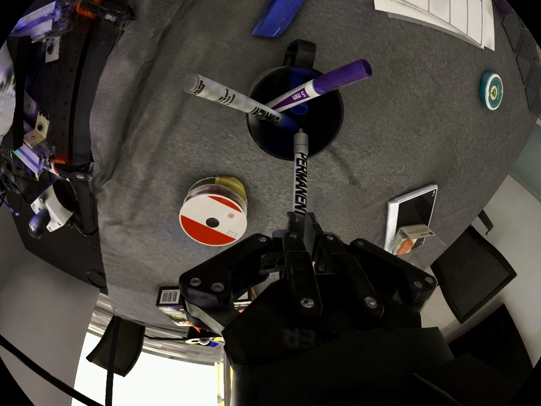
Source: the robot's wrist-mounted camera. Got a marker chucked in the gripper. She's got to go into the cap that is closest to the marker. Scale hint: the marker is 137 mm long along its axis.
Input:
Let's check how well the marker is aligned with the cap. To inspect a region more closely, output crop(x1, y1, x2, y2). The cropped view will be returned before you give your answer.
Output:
crop(240, 80, 340, 180)
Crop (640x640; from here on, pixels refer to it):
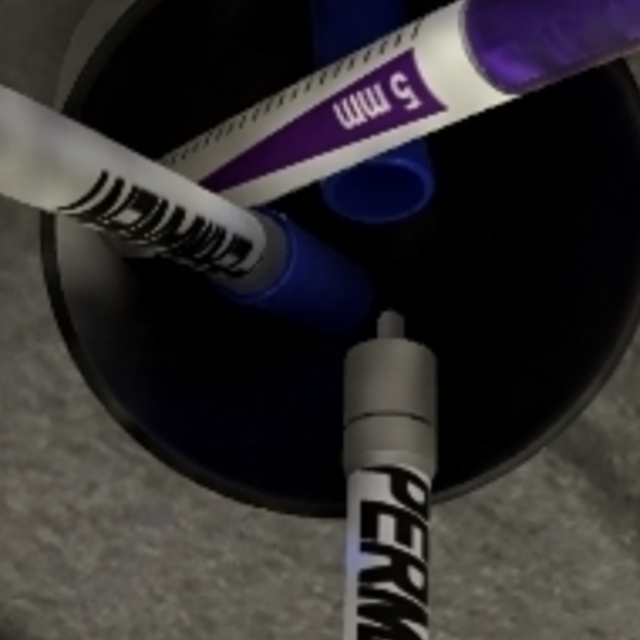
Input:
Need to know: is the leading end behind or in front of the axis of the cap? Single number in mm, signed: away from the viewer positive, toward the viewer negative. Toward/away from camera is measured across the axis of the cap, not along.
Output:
-0.2
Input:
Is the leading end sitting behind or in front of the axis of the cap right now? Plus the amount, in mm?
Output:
In front, 0.2 mm
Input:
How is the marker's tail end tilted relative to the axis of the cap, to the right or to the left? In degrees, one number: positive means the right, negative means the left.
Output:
-5
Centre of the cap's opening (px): (379,191)
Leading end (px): (391,312)
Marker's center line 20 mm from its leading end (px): (389,437)
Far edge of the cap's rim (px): (381,218)
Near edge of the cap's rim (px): (375,163)
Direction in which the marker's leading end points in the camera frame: [0.06, -0.98, 0.17]
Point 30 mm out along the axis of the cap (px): (396,360)
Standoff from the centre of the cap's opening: 22.1 mm
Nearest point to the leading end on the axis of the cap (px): (391,313)
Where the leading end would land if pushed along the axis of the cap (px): (378,190)
